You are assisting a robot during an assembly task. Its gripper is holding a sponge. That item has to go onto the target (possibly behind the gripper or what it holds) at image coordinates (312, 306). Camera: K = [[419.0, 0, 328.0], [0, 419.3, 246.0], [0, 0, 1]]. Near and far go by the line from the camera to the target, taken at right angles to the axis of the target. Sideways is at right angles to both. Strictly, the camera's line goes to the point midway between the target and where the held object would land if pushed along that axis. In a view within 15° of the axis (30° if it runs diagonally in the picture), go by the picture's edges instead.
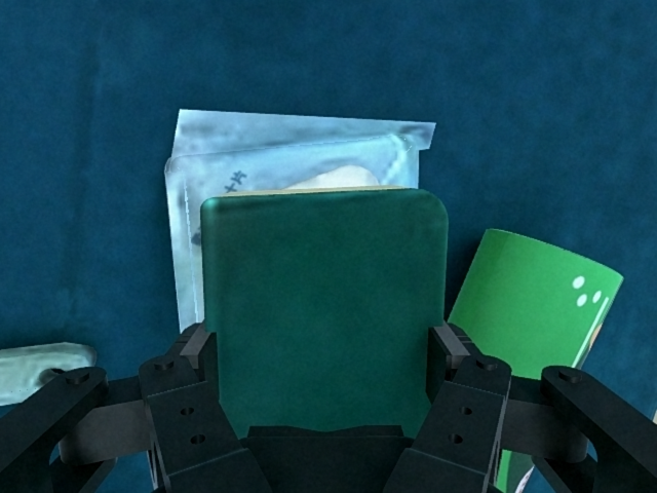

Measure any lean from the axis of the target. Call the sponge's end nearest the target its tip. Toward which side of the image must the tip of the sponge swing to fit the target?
Left
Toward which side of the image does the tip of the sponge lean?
Right
